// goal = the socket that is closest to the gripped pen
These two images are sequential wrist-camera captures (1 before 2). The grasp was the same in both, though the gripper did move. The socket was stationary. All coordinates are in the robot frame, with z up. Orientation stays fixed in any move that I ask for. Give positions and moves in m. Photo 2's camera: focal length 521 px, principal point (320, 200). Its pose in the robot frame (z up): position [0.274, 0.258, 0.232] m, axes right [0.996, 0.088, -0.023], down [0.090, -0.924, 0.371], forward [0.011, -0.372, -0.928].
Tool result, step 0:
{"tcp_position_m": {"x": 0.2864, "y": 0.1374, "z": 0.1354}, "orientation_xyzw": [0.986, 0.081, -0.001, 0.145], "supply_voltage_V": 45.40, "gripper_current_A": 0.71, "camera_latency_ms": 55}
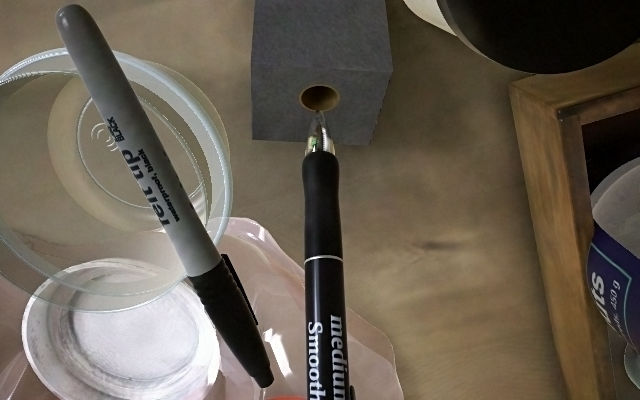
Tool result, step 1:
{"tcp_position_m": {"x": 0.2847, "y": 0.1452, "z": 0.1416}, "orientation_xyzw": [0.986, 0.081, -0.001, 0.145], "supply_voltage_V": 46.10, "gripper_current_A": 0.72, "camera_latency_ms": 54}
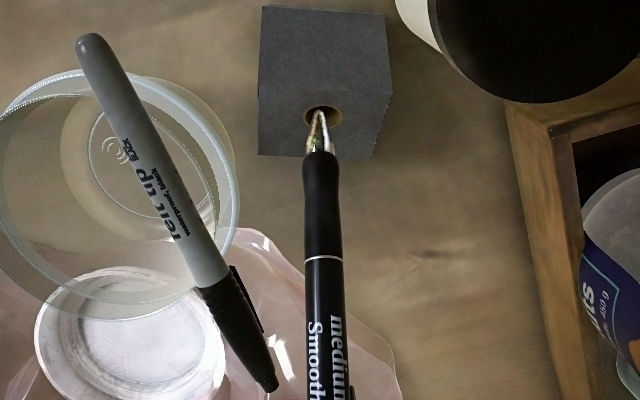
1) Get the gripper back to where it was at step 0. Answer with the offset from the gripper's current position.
{"x": 0.0017, "y": -0.0078, "z": -0.0062}
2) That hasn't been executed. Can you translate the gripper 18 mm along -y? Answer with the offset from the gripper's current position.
{"x": 0.0000, "y": -0.0180, "z": 0.0000}
